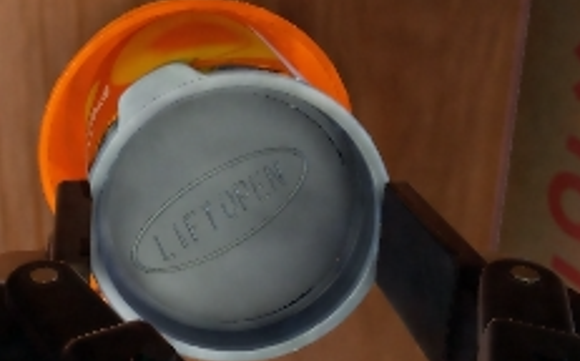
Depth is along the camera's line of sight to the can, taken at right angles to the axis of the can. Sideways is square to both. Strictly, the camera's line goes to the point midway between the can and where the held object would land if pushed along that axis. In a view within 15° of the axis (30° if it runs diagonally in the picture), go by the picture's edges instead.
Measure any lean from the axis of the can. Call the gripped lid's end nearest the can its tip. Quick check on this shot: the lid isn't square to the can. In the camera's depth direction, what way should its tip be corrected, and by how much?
Toward the camera, 6°

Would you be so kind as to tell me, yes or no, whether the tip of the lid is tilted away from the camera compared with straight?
Yes

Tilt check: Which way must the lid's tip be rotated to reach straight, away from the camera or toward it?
The tip must be rotated 6° toward the camera.
